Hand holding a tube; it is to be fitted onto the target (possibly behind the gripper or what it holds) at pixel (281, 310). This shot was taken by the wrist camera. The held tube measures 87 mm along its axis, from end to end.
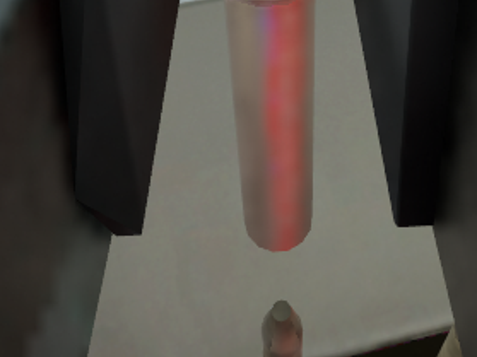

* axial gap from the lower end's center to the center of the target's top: 33.8 mm
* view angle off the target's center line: 17°
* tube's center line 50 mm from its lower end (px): (270, 25)
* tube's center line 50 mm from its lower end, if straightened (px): (274, 57)
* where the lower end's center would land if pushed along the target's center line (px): (280, 285)
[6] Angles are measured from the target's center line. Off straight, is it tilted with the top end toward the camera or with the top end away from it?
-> Top away
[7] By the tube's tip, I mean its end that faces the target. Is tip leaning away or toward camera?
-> toward
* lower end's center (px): (278, 217)
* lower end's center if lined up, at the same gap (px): (279, 245)
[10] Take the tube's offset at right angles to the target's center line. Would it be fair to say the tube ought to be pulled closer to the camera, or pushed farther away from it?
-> pulled
